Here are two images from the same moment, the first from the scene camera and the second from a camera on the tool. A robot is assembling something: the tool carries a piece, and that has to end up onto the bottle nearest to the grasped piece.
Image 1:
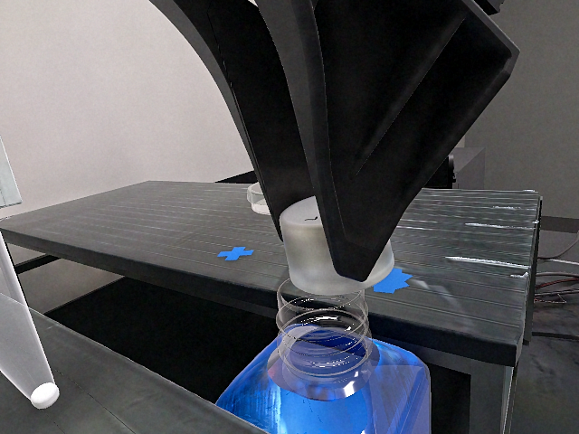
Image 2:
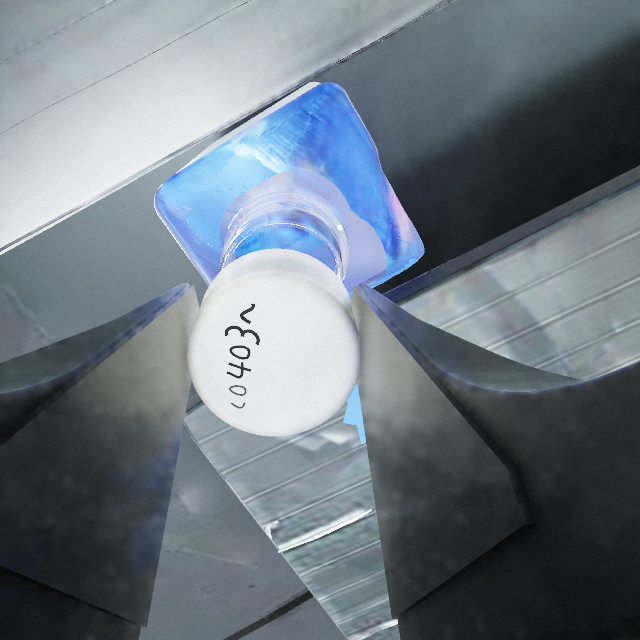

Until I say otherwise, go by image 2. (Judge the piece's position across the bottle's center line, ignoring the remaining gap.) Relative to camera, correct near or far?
Near
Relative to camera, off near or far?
Far
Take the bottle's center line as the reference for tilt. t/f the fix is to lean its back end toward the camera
false
